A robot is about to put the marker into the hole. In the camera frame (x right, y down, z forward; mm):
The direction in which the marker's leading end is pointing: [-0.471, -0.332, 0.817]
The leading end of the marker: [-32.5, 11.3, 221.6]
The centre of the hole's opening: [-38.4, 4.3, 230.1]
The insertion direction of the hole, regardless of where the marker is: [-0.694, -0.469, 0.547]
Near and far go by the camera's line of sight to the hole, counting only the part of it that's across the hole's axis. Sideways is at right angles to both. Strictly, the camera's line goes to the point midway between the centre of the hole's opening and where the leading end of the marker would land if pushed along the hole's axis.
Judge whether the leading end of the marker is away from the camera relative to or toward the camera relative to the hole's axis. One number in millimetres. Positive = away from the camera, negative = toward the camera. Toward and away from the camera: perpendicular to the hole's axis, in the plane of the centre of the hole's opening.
-2

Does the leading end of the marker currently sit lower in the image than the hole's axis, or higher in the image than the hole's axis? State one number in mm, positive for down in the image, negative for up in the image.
3

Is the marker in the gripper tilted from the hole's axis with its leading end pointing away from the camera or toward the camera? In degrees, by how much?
21 degrees away
